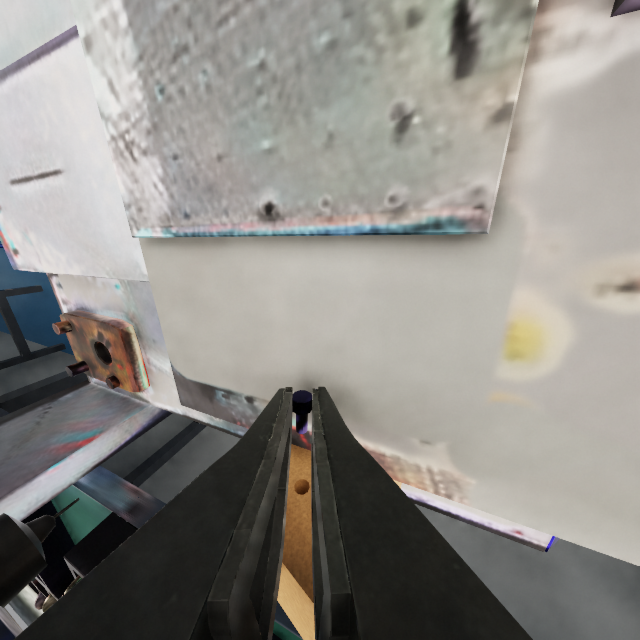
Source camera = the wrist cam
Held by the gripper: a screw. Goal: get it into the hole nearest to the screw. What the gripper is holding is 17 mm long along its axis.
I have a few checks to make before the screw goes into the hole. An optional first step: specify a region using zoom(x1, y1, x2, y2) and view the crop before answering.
zoom(210, 390, 370, 550)
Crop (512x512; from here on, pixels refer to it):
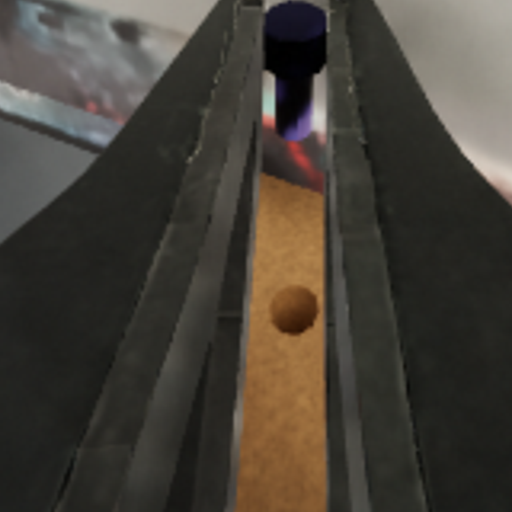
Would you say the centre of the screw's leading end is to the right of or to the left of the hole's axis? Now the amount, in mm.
0.1 mm right
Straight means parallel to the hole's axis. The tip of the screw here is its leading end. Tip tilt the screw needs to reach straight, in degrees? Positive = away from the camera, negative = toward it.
+2.6°
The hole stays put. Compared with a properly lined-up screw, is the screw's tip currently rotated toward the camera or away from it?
The tip is rotated 2.6° toward the camera.
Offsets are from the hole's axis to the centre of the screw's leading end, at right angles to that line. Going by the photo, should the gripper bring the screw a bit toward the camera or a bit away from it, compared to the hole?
A bit toward the camera, 3.7 mm.
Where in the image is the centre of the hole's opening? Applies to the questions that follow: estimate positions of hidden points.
(294, 309)
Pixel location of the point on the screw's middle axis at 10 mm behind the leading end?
(294, 65)
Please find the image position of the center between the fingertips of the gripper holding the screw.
(296, 32)
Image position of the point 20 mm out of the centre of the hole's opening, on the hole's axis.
(293, 202)
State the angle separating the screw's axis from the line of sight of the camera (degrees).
47.4
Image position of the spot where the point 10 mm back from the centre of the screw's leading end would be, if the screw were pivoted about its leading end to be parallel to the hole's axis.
(293, 68)
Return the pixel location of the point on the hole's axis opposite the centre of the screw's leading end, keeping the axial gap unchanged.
(293, 152)
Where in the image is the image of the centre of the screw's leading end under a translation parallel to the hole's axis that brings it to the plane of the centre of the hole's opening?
(294, 283)
